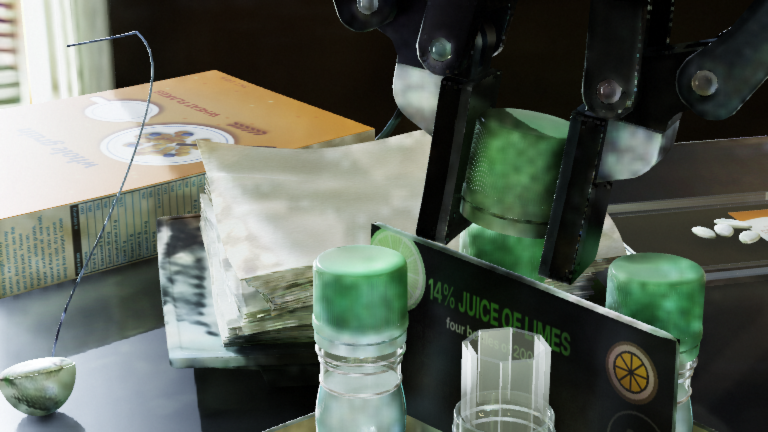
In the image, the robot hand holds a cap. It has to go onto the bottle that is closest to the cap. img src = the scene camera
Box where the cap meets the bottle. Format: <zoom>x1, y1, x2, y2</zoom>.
<zoom>350, 82, 700, 432</zoom>
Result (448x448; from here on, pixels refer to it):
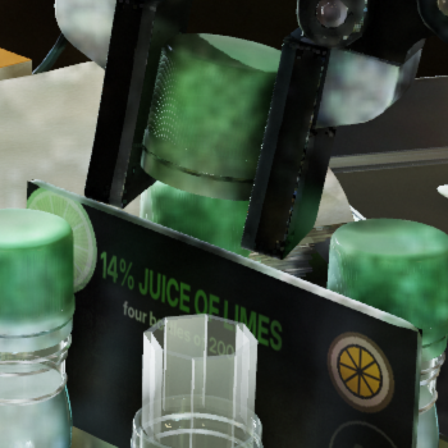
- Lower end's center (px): (209, 175)
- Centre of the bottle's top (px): (200, 336)
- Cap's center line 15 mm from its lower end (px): (225, 95)
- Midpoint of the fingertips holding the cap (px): (198, 213)
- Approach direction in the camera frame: [0.00, 0.94, 0.33]
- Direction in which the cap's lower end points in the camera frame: [-0.16, 0.94, 0.31]
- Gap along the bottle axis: 31.3 mm
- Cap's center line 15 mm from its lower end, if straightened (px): (211, 94)
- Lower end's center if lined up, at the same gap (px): (205, 175)
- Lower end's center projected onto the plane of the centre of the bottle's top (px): (203, 337)
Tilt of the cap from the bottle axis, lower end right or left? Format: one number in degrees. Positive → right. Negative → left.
-9
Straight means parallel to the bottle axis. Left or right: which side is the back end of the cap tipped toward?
Right
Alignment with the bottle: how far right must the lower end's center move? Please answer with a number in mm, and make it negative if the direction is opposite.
-0.6
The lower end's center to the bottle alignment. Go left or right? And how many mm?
Left, 0.6 mm
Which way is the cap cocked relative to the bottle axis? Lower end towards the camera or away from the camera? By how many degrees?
Towards, 2°
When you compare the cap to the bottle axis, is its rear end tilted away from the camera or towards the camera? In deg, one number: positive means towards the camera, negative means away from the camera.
-2
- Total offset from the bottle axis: 0.6 mm
